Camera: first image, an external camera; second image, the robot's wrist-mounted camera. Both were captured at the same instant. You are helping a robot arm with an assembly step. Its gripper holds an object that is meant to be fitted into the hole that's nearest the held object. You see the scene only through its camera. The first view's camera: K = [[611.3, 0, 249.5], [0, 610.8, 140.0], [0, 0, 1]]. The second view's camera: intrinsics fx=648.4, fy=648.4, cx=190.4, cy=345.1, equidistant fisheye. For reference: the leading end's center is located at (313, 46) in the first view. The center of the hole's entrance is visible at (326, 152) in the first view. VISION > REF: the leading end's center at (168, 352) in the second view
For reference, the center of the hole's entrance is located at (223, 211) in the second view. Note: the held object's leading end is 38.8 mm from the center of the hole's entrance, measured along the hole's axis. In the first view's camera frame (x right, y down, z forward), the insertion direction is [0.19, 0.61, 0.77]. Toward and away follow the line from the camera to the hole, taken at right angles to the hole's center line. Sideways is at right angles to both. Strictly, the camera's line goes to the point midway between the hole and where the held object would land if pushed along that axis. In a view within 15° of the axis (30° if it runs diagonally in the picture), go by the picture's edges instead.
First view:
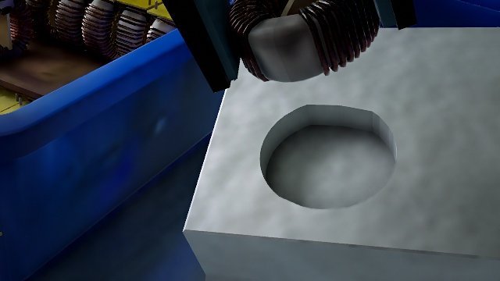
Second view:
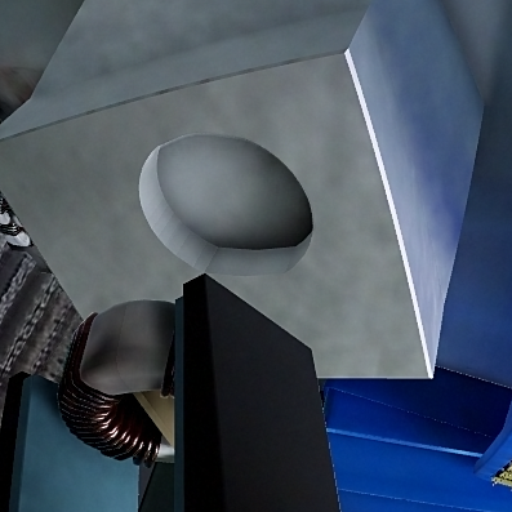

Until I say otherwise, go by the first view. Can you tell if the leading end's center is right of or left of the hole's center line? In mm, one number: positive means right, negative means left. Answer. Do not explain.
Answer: +0.7

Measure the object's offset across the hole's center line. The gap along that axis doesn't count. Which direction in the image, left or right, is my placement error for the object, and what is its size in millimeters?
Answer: Right, 0.7 mm

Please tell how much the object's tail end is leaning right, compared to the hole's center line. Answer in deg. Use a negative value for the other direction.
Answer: -11

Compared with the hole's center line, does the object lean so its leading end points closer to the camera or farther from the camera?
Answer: closer

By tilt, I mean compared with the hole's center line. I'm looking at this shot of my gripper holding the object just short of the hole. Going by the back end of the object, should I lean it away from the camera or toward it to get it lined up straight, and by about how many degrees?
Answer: Toward the camera, 12°

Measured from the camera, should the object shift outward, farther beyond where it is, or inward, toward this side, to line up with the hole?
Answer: Inward

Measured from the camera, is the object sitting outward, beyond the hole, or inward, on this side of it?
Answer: Outward
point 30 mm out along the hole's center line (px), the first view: (316, 84)
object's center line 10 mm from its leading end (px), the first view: (301, 13)
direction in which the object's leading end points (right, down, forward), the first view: [0.37, 0.72, 0.59]
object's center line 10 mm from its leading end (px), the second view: (161, 396)
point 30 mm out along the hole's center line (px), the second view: (172, 300)
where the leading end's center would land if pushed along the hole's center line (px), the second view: (233, 230)
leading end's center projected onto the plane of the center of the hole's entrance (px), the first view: (327, 138)
